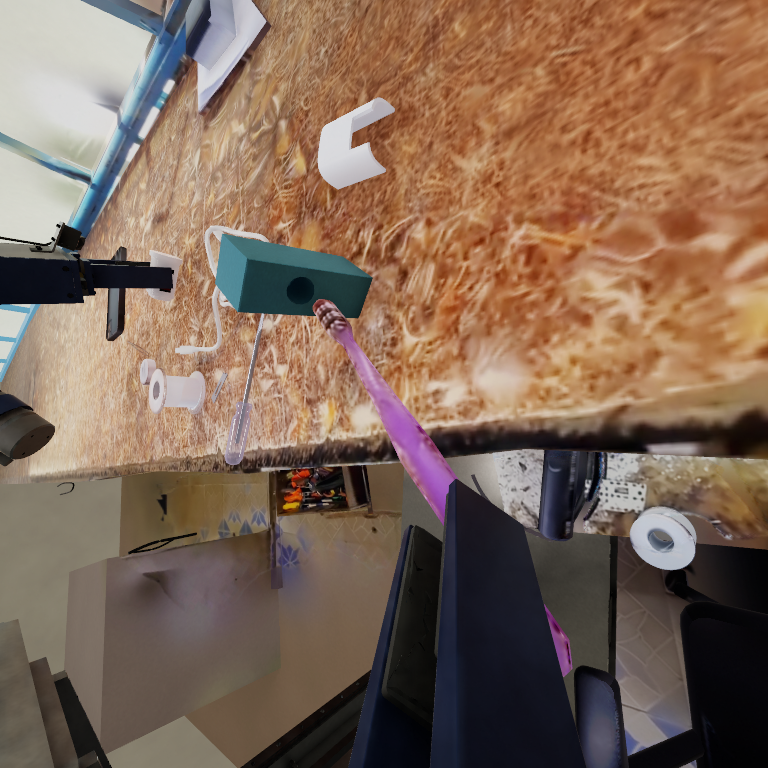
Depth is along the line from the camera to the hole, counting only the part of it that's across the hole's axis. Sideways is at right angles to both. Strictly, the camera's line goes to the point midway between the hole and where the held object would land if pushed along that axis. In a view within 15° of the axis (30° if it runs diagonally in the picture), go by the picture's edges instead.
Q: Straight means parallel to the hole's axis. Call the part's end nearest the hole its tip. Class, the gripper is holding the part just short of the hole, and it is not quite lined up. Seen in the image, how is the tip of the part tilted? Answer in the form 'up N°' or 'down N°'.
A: up 9°
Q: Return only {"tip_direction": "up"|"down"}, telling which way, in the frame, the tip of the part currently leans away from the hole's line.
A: {"tip_direction": "up"}
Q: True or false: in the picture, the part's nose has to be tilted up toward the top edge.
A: False
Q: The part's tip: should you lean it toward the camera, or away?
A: toward
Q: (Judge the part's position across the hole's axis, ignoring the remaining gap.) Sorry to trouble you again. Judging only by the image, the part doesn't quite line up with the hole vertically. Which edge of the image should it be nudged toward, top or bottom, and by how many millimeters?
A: Bottom, 3 mm
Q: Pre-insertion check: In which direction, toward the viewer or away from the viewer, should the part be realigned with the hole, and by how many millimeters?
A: Away from the viewer, 3 mm
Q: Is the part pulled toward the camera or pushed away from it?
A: pulled
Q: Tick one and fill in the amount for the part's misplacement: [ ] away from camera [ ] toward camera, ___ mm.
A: Toward camera, 3 mm
